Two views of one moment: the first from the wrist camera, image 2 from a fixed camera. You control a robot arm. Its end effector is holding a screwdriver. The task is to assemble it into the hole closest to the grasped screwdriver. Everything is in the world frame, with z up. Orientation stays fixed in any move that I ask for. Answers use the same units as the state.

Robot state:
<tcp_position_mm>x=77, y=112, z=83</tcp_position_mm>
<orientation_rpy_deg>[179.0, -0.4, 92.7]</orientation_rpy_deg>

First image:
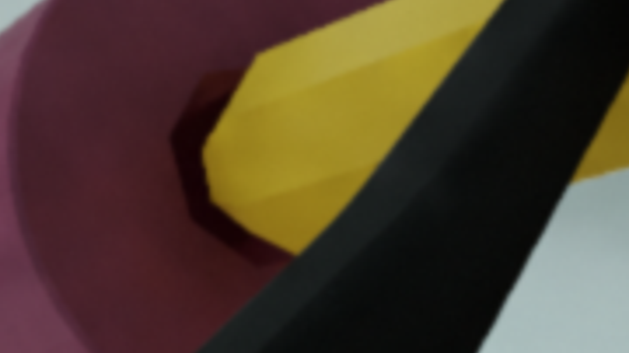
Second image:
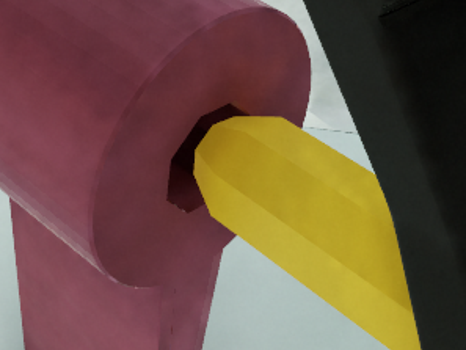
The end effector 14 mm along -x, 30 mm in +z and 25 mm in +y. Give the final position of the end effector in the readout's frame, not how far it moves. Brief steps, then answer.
Now at x=77, y=112, z=83
Move by x=-14, y=25, z=30
x: 77 - 14 = 63
y: 112 + 25 = 137
z: 83 + 30 = 113
Final answer: x=63, y=137, z=113
